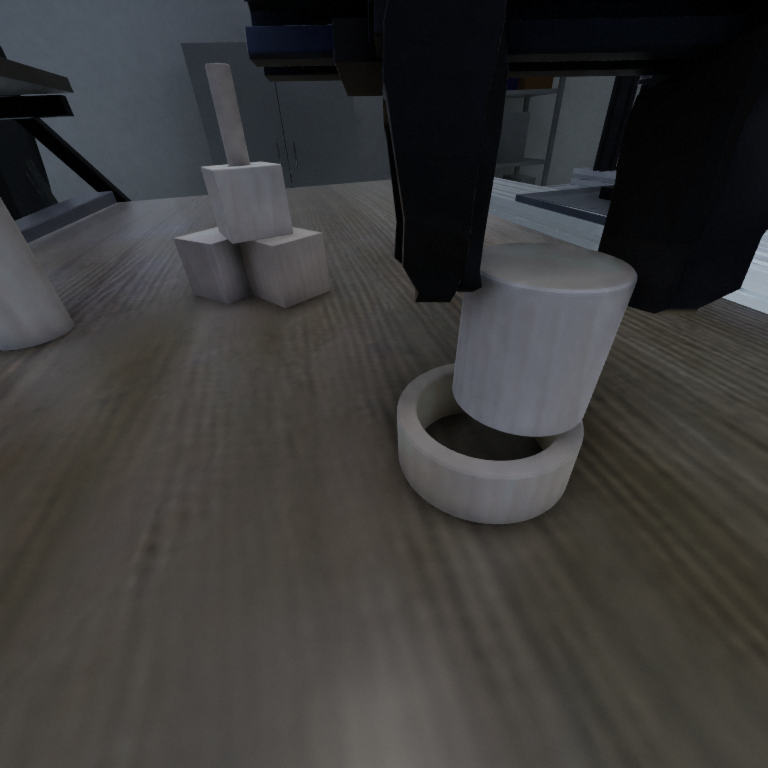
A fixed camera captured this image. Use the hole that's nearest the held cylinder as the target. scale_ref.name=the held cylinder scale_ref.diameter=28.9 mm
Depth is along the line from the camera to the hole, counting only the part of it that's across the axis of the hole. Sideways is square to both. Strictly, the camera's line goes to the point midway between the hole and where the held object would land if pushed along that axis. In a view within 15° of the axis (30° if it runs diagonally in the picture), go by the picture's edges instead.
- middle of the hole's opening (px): (486, 407)
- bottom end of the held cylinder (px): (515, 394)
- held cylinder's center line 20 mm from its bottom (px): (535, 313)
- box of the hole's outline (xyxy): [416, 369, 560, 458]
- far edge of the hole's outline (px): (494, 370)
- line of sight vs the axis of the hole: 52°
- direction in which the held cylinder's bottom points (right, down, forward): [0.01, 0.82, 0.57]
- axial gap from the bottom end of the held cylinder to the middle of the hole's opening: 2.1 mm
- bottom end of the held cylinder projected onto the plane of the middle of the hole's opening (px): (514, 401)

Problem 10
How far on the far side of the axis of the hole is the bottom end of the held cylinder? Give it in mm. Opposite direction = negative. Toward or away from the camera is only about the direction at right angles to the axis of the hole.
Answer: 4.1

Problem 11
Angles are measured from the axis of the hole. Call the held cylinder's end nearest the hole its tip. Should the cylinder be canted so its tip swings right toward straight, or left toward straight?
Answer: Right

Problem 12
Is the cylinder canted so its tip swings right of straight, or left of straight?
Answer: Left
